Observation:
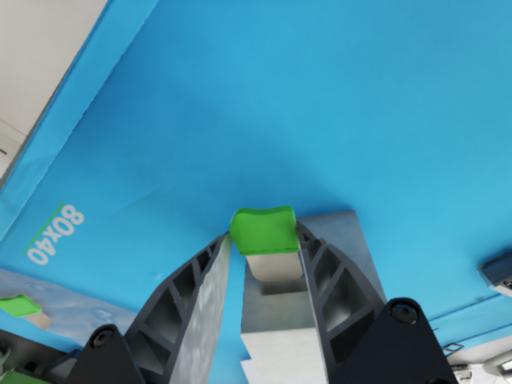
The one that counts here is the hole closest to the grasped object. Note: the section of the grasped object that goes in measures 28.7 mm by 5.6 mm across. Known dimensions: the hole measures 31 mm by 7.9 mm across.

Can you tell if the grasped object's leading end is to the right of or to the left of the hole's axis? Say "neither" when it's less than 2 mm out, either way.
left
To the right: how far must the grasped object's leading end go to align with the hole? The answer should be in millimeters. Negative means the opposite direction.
4
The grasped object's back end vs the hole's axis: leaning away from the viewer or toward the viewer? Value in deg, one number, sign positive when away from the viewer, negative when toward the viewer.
1
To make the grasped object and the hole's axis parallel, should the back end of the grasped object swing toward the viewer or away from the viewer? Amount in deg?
toward, 1 degree
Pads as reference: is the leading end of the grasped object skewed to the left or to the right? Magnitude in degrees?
right, 2 degrees
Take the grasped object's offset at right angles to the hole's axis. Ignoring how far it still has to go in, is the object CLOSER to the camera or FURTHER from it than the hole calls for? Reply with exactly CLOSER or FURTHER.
FURTHER
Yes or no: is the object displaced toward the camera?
No
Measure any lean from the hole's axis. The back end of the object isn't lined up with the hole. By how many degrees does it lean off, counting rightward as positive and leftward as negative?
-2°
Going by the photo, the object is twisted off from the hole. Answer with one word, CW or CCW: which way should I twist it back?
CCW
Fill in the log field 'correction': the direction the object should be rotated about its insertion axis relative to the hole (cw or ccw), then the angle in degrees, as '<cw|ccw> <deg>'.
ccw 5
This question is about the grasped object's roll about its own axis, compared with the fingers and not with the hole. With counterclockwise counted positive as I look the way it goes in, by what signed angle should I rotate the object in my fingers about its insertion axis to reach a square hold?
5°
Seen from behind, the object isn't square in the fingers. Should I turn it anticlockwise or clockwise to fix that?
anticlockwise
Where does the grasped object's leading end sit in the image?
(279, 280)
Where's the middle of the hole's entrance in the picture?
(289, 286)
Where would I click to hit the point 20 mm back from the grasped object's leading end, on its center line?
(271, 254)
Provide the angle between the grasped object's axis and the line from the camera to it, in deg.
38 degrees
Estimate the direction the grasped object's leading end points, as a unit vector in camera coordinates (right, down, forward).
[0.24, 0.78, 0.58]
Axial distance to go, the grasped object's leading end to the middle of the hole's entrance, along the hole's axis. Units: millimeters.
1 mm
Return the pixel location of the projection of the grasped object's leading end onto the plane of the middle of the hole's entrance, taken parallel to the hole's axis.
(279, 281)
